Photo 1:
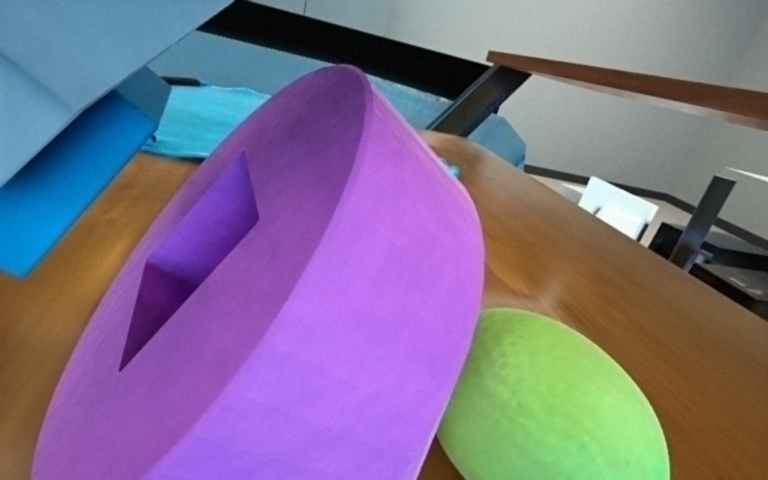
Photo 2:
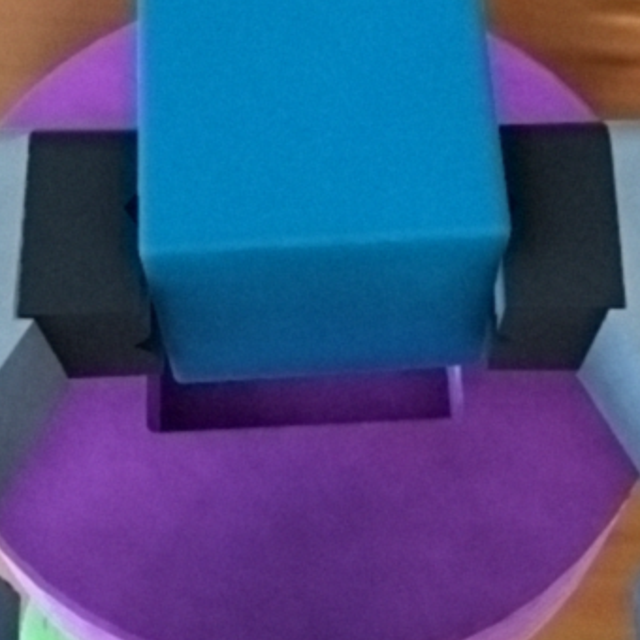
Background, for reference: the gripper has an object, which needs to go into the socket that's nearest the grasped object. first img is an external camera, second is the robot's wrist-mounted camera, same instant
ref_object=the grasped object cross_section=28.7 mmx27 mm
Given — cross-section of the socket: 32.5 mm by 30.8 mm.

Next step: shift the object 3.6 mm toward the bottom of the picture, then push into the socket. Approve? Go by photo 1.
Yes. It's already straight, so go ahead.
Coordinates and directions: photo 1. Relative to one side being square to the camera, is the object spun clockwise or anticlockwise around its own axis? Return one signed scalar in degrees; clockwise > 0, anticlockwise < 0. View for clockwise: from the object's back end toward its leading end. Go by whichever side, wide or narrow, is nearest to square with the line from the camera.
21
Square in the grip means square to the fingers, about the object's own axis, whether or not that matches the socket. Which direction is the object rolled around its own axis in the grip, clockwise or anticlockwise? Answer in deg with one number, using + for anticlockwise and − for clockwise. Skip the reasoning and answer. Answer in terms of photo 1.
3
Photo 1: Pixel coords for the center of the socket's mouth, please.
[191, 244]
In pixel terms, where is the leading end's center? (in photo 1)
[110, 169]
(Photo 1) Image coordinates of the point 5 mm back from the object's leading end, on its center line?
[76, 147]
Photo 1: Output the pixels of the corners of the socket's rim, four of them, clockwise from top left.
[244, 149], [260, 220], [117, 375], [146, 259]
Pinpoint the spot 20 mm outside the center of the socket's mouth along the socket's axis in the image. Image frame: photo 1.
[65, 171]
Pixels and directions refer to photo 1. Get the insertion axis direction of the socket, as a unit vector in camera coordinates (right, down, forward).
[0.64, 0.53, 0.56]
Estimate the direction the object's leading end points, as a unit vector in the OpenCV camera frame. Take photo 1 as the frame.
[0.62, 0.54, 0.57]
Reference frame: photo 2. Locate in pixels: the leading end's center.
[321, 245]
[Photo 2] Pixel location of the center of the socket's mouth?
[300, 288]
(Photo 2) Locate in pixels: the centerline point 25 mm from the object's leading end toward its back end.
[317, 114]
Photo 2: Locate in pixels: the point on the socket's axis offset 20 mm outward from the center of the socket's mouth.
[296, 199]
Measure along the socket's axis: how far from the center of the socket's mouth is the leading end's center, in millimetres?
15.8 mm
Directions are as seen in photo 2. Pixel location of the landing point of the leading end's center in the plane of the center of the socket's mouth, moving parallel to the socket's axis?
[322, 312]
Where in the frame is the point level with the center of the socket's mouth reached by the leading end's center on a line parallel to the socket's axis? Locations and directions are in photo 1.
[202, 226]
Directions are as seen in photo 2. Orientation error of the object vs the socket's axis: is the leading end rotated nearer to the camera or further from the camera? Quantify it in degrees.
Further, 1°
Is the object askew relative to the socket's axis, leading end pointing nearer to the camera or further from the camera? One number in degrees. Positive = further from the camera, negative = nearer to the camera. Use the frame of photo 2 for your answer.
1
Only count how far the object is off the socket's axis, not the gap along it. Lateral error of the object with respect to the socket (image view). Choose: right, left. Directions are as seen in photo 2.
Right
